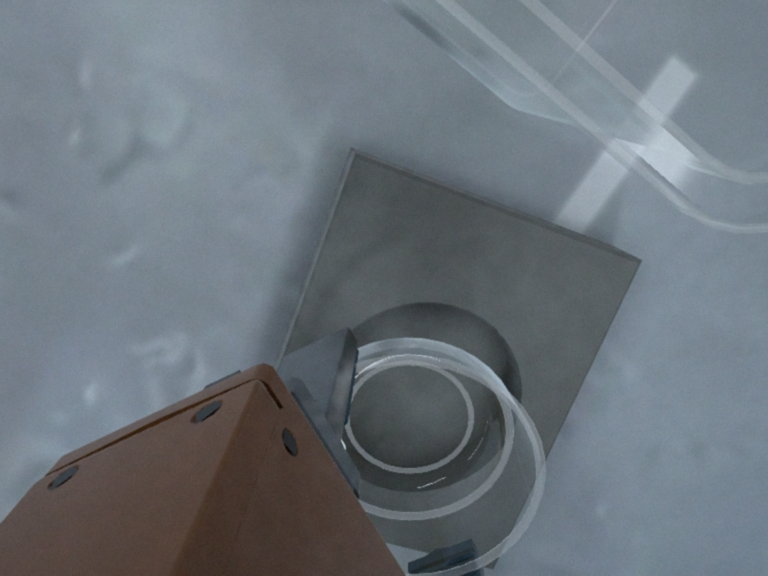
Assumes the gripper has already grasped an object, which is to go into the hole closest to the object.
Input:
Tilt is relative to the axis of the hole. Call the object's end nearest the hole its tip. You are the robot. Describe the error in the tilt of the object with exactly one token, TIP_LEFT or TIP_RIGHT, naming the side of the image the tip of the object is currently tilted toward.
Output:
TIP_RIGHT
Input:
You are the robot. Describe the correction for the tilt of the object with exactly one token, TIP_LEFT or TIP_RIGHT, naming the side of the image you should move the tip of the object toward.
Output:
TIP_LEFT
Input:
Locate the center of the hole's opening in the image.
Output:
(420, 401)
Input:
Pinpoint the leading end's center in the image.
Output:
(408, 416)
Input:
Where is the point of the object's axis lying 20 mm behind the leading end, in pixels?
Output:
(408, 448)
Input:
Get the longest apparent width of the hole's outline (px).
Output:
208
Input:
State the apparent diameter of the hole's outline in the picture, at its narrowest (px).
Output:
186
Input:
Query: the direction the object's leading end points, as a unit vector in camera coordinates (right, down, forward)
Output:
[0.04, -0.35, 0.94]
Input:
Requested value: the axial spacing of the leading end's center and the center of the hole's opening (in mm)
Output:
9.5
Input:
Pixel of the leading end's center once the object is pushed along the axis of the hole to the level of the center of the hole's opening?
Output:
(404, 403)
